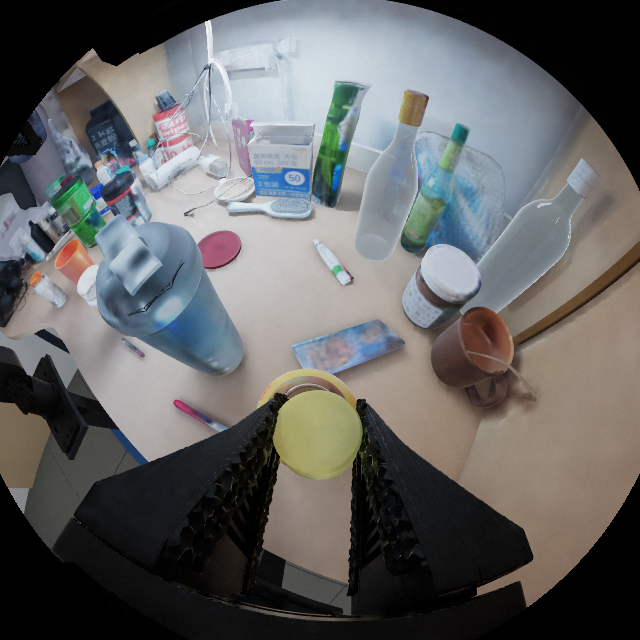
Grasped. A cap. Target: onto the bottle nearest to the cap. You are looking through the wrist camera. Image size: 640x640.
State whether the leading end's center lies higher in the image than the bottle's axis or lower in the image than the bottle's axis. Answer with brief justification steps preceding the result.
Leading end at (318, 441), bottle at (308, 413)
Gap along the axis ≈ 6.7 mm
Pushed straight on, it lands at (317, 440)
Its miss has a component of 27.2 px down in the image
Scale that way ≈ 2.36 px/mm
Offset = 27.2 / 2.36 = 11.5 mm
Answer: lower
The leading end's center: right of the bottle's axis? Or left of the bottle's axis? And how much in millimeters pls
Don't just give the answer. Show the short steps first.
Leading end at (318, 441), bottle at (308, 413)
Gap along the axis ≈ 6.7 mm
Pushed straight on, it lands at (317, 440)
Its miss has a component of 9.0 px right
Scale that way ≈ 2.44 px/mm
Offset = 9.0 / 2.44 = 3.7 mm
Answer: right, 3.7 mm
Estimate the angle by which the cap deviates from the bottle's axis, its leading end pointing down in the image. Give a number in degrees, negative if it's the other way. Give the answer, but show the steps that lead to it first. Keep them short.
Leading end at (318, 441)
10 mm back along its center line: (317, 434)
If it were straight, that would be at (320, 442)
The difference has a component of 8.0 px up in the image
At about 2.81 px/mm, that's 8.0 / 2.81 = 2.8 mm
Its upper end leans asin(2.8 / 10) = 16° that way, so its leading end points down in the image
Answer: 16
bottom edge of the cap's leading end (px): (318, 480)
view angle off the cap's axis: 14°
